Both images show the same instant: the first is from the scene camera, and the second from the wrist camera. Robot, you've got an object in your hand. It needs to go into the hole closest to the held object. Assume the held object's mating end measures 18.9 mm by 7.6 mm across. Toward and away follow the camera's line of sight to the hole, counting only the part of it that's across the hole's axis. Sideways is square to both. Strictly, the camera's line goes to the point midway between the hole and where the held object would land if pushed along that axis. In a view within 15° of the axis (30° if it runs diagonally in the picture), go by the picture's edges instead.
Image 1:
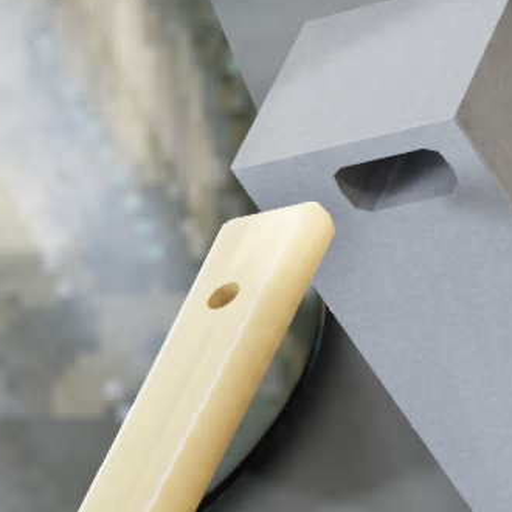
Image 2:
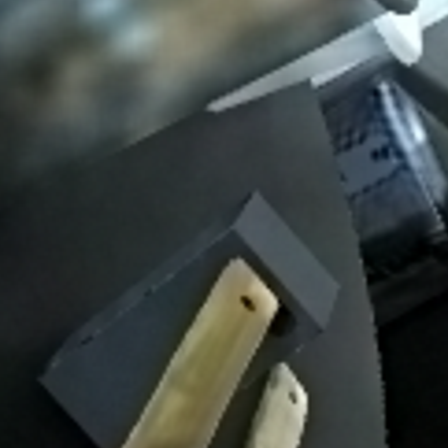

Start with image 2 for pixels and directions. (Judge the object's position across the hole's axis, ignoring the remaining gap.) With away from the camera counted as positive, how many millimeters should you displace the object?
11 mm

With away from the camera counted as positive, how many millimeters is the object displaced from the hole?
-11 mm

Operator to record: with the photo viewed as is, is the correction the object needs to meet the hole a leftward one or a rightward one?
Rightward

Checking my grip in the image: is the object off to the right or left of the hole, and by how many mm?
Left, 7 mm

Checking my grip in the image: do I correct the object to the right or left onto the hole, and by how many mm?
Right, 7 mm
